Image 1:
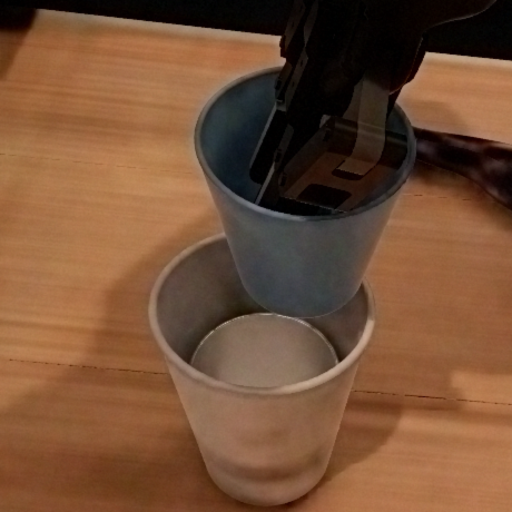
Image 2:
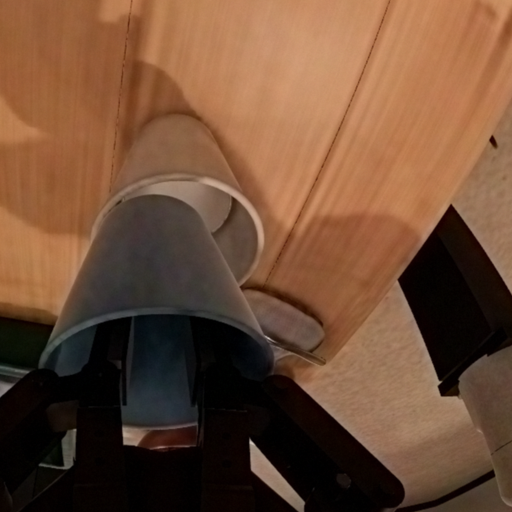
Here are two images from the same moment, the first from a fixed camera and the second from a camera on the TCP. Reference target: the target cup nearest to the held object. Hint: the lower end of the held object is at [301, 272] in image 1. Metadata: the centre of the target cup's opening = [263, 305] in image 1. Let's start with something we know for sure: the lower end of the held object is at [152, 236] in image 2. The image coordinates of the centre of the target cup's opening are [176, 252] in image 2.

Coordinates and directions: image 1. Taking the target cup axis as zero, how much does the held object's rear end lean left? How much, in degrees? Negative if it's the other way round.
-1
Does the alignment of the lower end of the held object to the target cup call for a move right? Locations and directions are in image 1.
no
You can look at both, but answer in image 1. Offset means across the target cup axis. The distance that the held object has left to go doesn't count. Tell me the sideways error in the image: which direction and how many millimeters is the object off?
Right, 16 mm
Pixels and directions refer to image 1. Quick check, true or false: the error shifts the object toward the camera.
False
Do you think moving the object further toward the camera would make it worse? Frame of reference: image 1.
No
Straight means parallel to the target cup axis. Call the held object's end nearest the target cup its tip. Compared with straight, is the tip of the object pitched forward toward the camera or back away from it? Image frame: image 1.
The tip is pitched back away from the camera.
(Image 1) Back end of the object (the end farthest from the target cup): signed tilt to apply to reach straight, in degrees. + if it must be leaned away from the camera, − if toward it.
3°
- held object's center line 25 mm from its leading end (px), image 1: [302, 233]
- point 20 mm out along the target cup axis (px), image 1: [262, 273]
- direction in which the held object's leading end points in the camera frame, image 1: [-0.10, 0.65, 0.75]
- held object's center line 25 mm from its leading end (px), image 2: [153, 273]
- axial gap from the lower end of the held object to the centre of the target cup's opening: 7 mm
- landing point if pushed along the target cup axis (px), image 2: [153, 227]
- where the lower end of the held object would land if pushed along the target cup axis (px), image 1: [300, 282]
